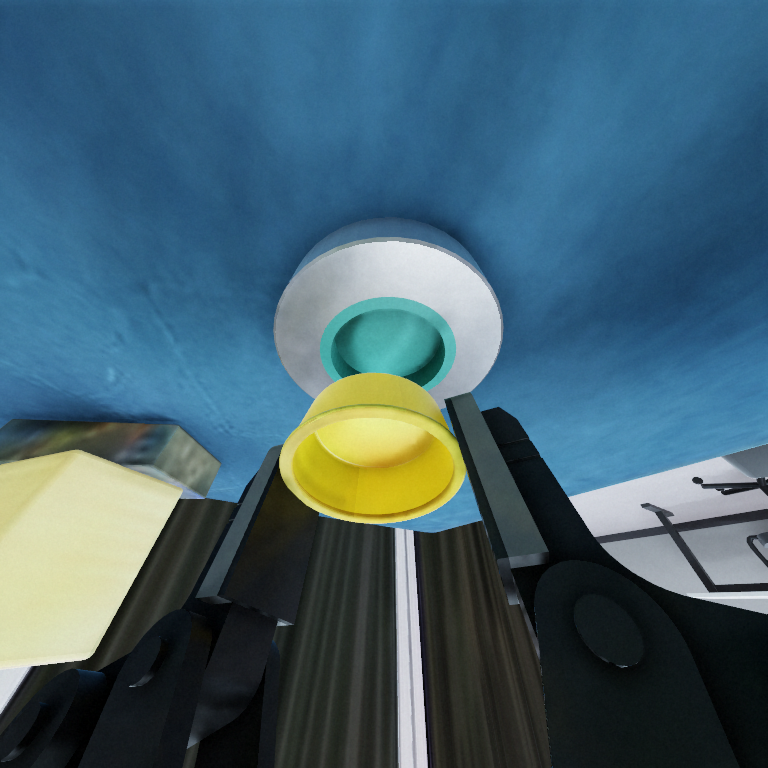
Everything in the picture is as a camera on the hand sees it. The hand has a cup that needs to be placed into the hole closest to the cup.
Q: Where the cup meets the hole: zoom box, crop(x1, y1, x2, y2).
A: crop(190, 230, 520, 560)
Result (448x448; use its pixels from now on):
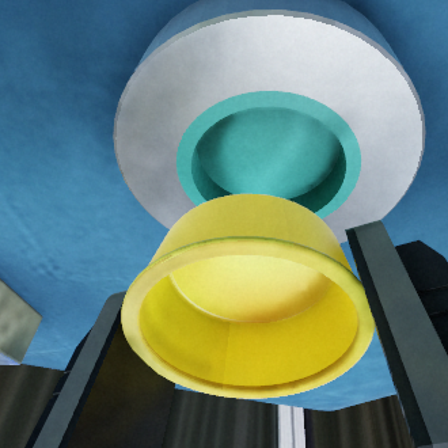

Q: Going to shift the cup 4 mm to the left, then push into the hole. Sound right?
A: Not yet. That move goes the wrong way. Tilt the cup's rear end 13° away from the viewer, pivoting on its leading end. Move the cup 4 mm to the right. Then push it straight in.
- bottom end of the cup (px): (251, 266)
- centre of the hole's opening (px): (268, 175)
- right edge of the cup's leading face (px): (340, 267)
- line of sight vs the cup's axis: 45°
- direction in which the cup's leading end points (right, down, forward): [0.00, -0.57, 0.82]
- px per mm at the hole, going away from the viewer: 2.5
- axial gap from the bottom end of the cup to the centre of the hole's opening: 32 mm
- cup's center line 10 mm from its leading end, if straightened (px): (250, 306)
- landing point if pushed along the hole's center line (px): (255, 174)
